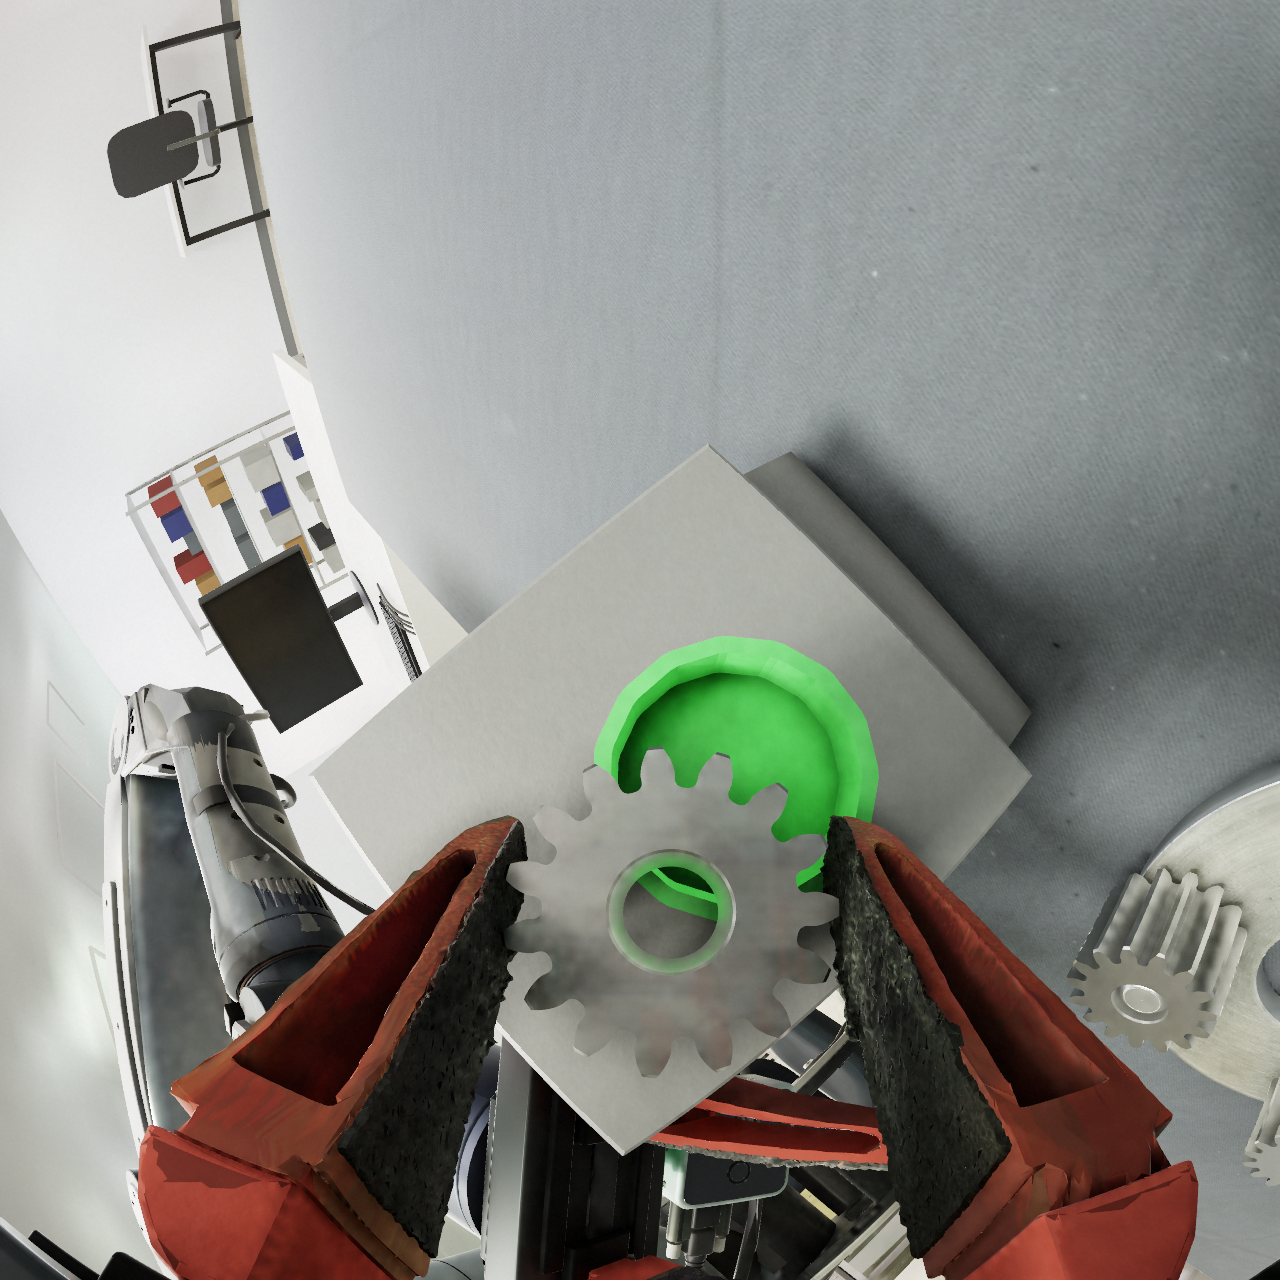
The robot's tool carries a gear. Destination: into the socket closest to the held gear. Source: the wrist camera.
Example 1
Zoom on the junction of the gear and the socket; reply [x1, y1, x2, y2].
[170, 510, 940, 1280]
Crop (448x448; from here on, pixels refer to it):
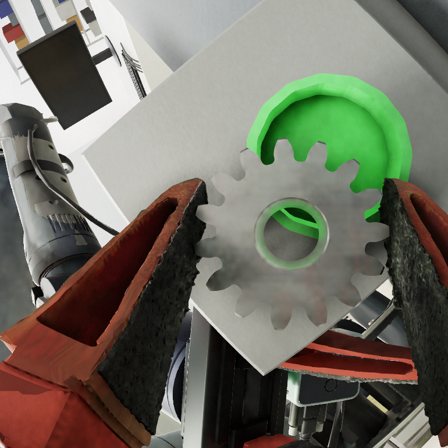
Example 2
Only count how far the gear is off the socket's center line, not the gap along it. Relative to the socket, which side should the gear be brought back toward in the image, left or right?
Right
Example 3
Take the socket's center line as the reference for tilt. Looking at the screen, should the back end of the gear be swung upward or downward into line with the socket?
downward
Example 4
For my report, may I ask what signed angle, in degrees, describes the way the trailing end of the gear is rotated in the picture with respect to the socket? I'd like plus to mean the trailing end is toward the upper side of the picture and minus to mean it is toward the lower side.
+8°
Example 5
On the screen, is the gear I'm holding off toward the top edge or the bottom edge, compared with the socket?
bottom
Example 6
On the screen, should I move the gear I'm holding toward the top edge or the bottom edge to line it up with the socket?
top
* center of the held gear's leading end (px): (291, 234)
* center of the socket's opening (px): (330, 155)
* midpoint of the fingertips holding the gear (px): (293, 214)
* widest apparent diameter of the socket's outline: 146 px
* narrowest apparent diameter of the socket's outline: 145 px
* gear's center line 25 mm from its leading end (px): (291, 234)
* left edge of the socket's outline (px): (255, 156)
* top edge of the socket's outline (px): (328, 82)
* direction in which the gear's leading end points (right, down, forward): [0.05, 0.41, 0.91]
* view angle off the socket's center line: 8°
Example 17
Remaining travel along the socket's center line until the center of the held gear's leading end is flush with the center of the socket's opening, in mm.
Unclear from nearly end-on: roughly 0 to 11 mm. A side view would help.
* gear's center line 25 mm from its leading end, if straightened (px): (292, 250)
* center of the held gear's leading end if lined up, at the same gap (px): (332, 154)
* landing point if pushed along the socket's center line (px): (291, 232)
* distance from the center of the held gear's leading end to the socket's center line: 25.1 mm
